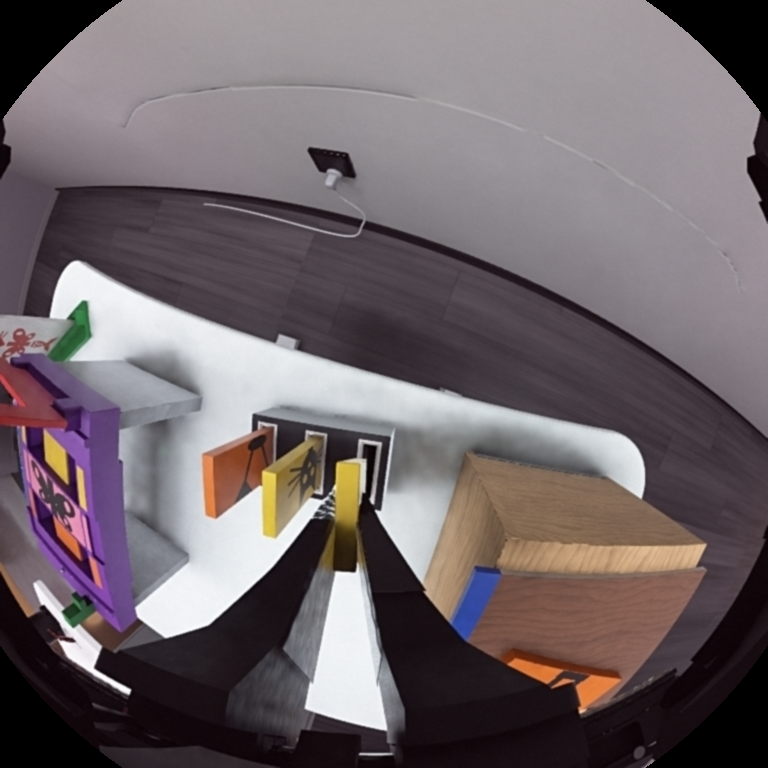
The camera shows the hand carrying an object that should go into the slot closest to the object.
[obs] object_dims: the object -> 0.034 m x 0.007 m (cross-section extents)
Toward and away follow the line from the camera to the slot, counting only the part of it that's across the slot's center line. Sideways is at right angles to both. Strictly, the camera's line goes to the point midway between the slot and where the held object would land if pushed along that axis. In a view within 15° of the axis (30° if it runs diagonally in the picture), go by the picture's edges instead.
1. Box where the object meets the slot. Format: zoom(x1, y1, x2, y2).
zoom(200, 420, 520, 740)
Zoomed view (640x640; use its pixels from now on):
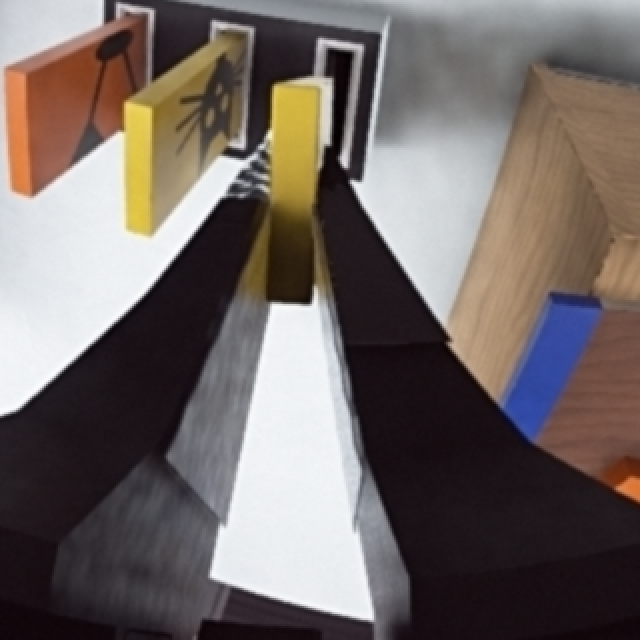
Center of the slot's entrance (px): (333, 105)
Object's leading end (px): (318, 135)
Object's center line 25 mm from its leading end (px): (314, 145)
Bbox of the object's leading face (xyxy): [303, 76, 333, 193]
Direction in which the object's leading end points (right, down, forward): [-0.03, 0.22, 0.98]
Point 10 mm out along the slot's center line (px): (327, 116)
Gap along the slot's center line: 15.5 mm
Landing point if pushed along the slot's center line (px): (327, 117)
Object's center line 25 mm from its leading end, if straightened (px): (300, 172)
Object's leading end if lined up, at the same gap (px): (324, 123)
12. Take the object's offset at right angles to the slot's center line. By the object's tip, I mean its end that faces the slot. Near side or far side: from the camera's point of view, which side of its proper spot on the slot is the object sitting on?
Far side
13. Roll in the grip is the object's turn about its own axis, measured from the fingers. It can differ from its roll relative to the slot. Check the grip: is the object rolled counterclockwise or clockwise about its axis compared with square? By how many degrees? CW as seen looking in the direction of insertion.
2° clockwise
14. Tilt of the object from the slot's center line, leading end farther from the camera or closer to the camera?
Farther
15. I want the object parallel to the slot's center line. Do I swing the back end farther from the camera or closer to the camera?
Farther
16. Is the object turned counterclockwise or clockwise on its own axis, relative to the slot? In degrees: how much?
5° counterclockwise
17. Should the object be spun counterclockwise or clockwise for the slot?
Clockwise
